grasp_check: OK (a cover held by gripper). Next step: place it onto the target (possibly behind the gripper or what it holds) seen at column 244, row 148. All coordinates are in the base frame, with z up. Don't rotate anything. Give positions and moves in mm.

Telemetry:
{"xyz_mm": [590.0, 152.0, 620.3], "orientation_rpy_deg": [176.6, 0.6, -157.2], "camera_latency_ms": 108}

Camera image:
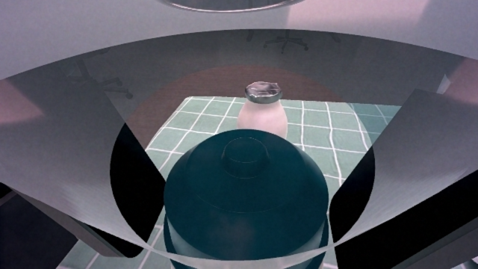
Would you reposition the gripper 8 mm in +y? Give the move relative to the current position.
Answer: [0.0, 8.0, 0.0]
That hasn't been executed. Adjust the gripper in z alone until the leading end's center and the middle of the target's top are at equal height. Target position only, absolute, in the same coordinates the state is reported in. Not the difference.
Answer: [590.0, 152.0, 610.6]
